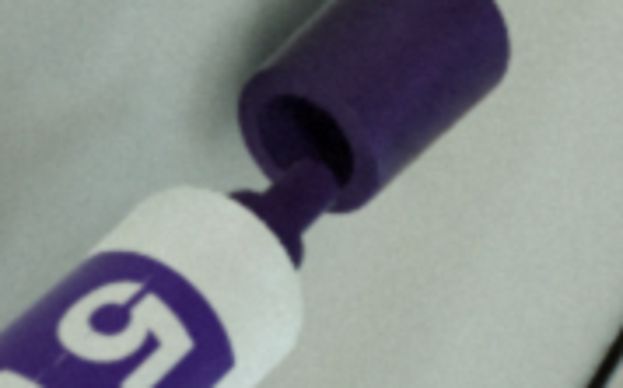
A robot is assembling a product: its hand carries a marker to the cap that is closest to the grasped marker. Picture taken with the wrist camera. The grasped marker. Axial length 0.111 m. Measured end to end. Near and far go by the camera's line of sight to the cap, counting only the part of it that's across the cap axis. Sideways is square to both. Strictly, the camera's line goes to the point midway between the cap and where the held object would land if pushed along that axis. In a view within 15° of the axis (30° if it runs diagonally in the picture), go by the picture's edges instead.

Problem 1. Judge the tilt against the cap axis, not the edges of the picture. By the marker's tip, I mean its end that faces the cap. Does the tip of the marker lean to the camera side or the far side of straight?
It leans to the far side, by 10°.
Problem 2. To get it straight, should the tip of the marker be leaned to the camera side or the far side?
Lean it 10° to the camera side.
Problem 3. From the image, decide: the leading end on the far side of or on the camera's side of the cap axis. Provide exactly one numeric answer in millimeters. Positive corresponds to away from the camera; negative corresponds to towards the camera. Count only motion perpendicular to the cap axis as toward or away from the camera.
-9
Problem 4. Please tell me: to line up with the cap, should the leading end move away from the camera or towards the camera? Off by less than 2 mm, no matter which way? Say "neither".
away
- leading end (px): (324, 173)
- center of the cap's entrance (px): (304, 143)
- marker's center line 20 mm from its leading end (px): (207, 284)
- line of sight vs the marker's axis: 41 degrees
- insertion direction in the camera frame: [0.55, -0.45, 0.70]
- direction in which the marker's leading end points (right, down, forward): [0.46, -0.35, 0.82]
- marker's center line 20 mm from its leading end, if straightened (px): (188, 304)
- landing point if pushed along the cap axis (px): (372, 127)
